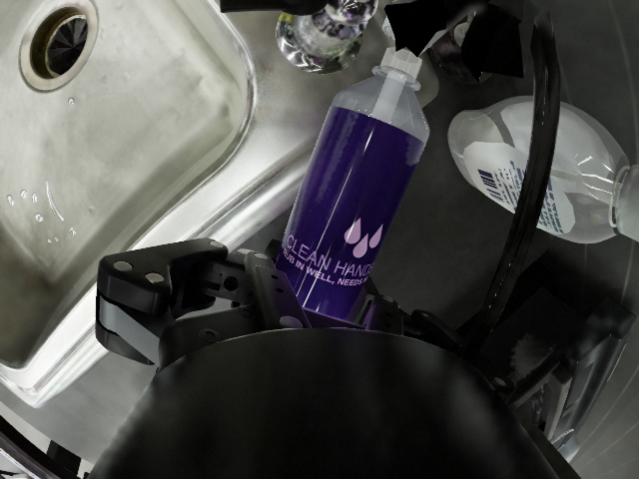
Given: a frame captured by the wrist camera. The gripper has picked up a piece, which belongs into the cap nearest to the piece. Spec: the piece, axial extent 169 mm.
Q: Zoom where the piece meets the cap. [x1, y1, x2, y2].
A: [310, 0, 490, 180]
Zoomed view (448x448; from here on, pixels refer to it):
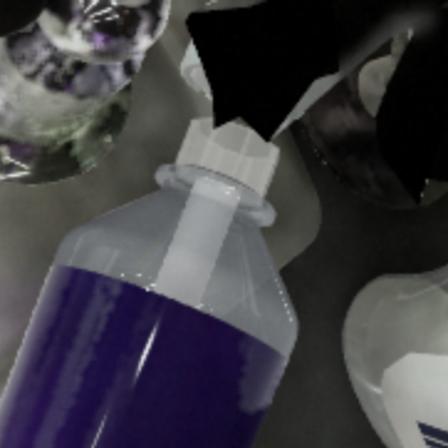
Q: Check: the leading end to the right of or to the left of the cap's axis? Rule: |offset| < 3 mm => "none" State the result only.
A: none
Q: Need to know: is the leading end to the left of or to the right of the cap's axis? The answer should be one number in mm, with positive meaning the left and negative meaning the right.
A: -2
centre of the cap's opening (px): (241, 91)
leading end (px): (236, 139)
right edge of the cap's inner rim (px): (290, 111)
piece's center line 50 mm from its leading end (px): (145, 372)
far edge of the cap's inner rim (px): (235, 107)
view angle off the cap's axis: 68°
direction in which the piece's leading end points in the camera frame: [0.35, -0.88, -0.32]
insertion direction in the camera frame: [0.34, -0.87, -0.35]
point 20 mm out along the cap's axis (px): (207, 179)
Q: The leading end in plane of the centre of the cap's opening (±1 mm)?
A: no
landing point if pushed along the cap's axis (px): (251, 99)
